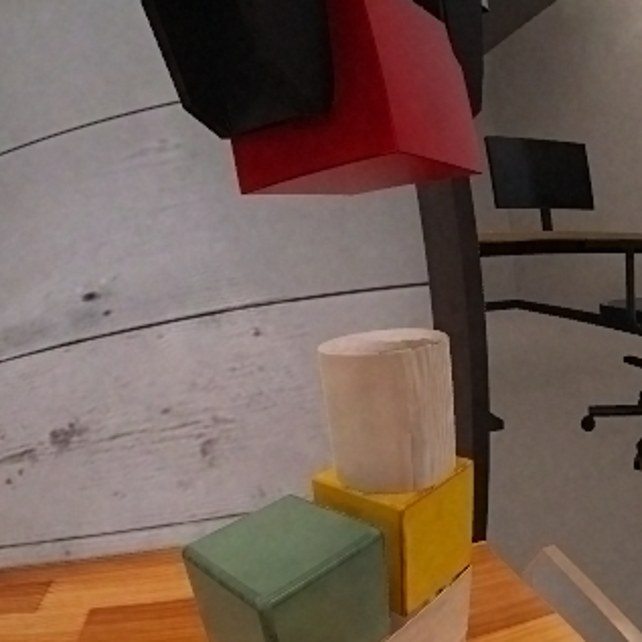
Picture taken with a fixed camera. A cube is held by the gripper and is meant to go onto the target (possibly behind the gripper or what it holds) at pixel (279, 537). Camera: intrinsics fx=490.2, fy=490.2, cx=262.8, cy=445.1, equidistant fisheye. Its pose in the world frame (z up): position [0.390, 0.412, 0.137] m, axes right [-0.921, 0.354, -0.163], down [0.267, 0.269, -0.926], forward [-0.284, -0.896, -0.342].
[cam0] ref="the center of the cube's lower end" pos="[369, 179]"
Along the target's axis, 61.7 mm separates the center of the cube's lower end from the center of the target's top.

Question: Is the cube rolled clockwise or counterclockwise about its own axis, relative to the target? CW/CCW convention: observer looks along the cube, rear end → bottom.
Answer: Counterclockwise
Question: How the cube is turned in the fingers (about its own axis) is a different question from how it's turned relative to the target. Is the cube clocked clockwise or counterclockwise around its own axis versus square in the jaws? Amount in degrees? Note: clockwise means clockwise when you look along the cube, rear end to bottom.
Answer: 7.6 deg counterclockwise
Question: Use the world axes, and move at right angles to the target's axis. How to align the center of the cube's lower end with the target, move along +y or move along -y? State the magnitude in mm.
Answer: 9.9 mm -y
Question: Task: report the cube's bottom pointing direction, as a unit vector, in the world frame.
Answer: [-0.01, -0.01, -1.00]
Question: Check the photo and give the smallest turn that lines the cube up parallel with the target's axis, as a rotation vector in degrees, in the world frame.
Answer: [0, -1, 0]
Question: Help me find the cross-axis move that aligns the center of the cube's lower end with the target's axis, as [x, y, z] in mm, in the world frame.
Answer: [22.2, -9.9, 0.0]
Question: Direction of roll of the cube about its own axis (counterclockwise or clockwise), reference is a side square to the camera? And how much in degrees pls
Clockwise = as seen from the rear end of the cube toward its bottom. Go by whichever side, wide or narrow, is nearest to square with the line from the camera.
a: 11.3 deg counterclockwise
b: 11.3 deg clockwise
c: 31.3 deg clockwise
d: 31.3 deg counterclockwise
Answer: c
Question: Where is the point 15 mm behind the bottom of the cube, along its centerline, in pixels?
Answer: [352, 95]
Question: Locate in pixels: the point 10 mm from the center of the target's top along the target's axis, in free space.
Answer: [271, 491]
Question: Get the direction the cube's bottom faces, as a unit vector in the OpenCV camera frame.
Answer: [0.17, 0.92, 0.35]
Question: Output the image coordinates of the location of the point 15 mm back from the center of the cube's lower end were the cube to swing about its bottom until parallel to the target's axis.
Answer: [353, 95]
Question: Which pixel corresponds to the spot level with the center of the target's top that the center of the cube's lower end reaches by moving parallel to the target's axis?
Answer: [404, 520]
